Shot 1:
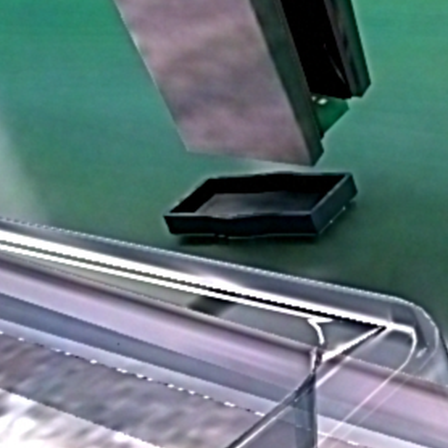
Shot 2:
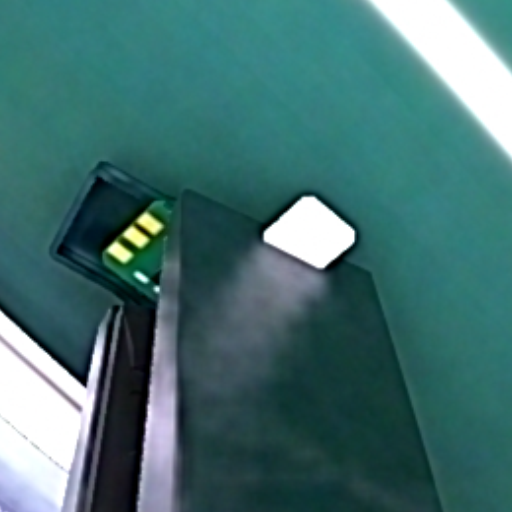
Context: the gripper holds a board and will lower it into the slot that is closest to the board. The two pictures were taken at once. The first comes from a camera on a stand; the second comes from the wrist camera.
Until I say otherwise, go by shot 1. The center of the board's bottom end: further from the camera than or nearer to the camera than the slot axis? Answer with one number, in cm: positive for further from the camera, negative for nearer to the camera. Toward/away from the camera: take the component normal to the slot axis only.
0.09
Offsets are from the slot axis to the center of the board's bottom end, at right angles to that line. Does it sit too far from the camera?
Yes.
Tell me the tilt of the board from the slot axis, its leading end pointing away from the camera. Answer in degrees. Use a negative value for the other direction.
13
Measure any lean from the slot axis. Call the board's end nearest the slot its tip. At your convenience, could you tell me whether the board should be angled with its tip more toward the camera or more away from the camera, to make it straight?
Toward
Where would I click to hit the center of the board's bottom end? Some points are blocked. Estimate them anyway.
(272, 110)
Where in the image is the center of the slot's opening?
(256, 194)
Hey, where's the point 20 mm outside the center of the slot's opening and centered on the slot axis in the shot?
(220, 93)
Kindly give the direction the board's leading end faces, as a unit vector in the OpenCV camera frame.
[0.21, 0.75, 0.63]
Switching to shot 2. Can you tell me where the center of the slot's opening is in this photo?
(174, 269)
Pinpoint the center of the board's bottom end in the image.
(222, 296)
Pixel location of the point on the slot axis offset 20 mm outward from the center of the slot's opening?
(156, 335)
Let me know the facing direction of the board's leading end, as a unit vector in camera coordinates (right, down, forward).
[0.09, -0.45, 0.89]
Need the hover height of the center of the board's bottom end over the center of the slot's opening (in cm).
1.38 cm
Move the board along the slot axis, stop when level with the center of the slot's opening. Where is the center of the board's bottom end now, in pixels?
(226, 255)
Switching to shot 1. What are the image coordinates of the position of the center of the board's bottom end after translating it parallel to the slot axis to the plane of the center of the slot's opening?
(296, 179)
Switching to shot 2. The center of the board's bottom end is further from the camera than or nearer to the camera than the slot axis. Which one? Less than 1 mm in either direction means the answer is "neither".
Nearer
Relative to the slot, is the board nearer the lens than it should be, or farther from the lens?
Nearer
